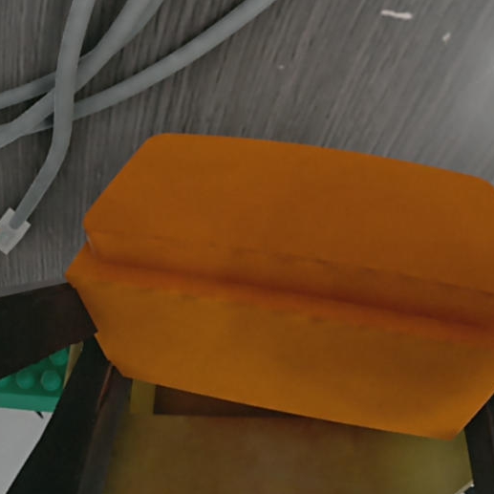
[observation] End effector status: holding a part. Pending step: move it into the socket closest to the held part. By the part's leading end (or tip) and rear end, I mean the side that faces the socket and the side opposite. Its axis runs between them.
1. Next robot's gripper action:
Swing the part's rear end 3° right and 10° closer to the camera, pivoting on its leading end. Twist it 13° counterclockwise, as seen from its rear end. Shift the part 2 mm left and 4 mm farther from the camera. Then slide it straight in.
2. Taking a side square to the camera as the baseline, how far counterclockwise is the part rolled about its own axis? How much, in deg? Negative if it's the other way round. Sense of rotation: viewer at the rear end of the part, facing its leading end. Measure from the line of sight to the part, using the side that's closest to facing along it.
-7
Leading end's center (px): (295, 336)
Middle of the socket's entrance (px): (283, 339)
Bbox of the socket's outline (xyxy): [129, 272, 434, 413]
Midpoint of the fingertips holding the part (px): (294, 308)
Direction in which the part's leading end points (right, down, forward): [0.00, 0.60, 0.80]
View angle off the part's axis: 36°
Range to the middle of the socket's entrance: 9.8 cm
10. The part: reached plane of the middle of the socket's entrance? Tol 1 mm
No
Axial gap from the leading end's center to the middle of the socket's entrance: 11 mm
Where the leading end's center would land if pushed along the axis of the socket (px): (291, 357)
